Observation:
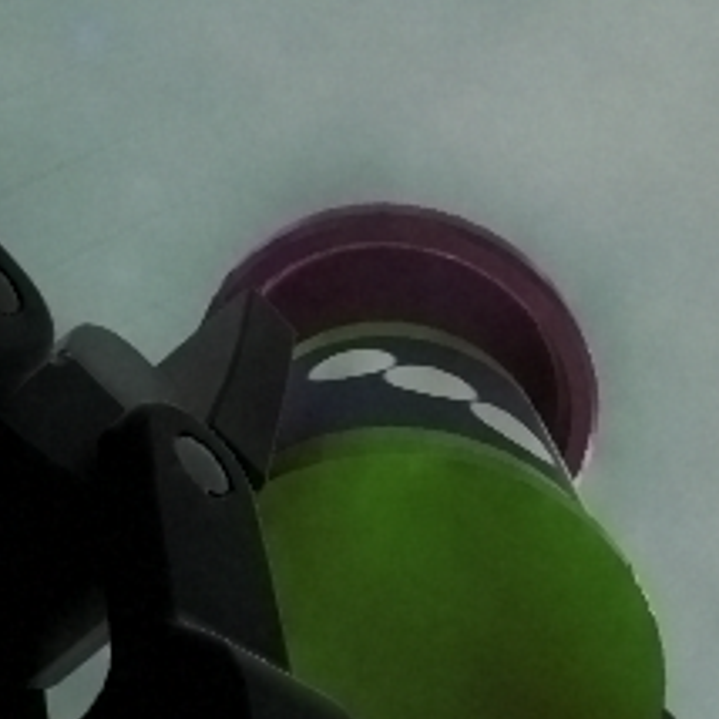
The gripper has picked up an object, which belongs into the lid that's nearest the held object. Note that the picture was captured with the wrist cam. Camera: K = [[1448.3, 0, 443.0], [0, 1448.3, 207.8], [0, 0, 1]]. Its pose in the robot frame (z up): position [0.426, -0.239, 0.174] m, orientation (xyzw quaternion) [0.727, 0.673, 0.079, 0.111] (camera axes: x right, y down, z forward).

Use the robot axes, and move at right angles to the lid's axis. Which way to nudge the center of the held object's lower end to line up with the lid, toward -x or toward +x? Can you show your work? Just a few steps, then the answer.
Move to the right ≈ -0.9 mm, along [0.24, 0.97, 0.00]
Move further from the camera ≈ -4.5 mm, along [0.97, -0.24, 0.00]
x: -0.9 × 0.24 + -4.5 × 0.97 = -4.6 mm
Final answer: -x
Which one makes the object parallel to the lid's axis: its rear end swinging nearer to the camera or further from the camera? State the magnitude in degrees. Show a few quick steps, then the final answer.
If it were straight, the object would be seen about 26° from end-on
It's seen about 25° from end-on
Its rear end leans 26 - 25 = 1° nearer to the camera, so its leading end points further from the camera
Final answer: 1° further
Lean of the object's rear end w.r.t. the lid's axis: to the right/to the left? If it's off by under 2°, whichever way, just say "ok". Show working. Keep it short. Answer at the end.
Leading end at (391, 457)
30 mm back along its center line: (388, 586)
If it were straight, that would be at (371, 586)
The difference has a component of 16.7 px to the right
At about 9.93 px/mm, that's 16.7 / 9.93 = 1.7 mm
Its rear end leans asin(1.7 / 30) = 3° that way, so its leading end points to the left
Final answer: Right
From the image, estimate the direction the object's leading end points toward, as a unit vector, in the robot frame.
[0.00, -0.06, -1.00]
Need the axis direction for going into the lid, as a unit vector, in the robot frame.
[0.00, 0.00, -1.00]
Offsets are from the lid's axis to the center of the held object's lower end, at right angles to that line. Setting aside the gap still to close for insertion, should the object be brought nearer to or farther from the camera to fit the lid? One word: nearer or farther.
nearer
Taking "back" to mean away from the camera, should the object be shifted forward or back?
forward
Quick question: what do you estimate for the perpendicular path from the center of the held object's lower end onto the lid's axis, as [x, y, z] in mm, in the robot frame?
[-4.6, 0.2, 0.0]
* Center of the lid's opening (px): (393, 405)
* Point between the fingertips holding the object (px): (394, 557)
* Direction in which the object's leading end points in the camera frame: [-0.02, -0.27, 0.96]
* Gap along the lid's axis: 4.9 mm
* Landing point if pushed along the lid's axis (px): (394, 439)
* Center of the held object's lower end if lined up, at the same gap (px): (390, 422)
